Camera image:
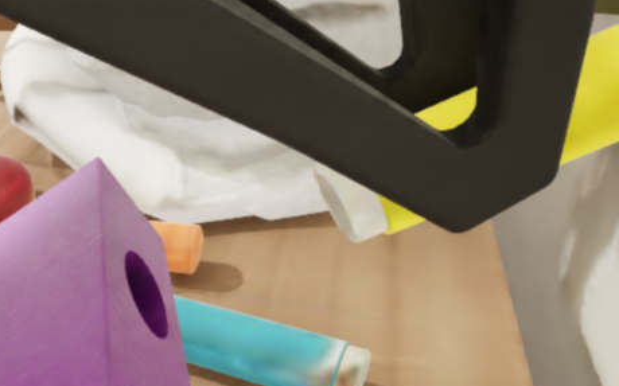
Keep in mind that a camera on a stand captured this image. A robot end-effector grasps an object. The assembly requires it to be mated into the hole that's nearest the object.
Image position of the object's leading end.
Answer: (330, 204)
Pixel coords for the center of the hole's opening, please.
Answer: (146, 292)
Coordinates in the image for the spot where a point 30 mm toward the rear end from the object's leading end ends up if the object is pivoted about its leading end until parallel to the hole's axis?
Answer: (525, 92)
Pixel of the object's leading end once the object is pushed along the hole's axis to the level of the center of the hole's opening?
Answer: (156, 304)
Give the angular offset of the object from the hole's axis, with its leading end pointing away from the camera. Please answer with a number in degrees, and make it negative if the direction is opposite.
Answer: -5
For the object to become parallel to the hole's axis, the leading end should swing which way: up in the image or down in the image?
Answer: down
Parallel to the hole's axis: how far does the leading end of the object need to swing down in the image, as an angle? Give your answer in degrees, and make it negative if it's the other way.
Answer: 7
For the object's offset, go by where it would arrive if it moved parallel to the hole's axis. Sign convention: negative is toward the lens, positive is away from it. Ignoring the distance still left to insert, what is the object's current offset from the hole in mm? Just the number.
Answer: 2
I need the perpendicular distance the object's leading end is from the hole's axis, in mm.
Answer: 3 mm
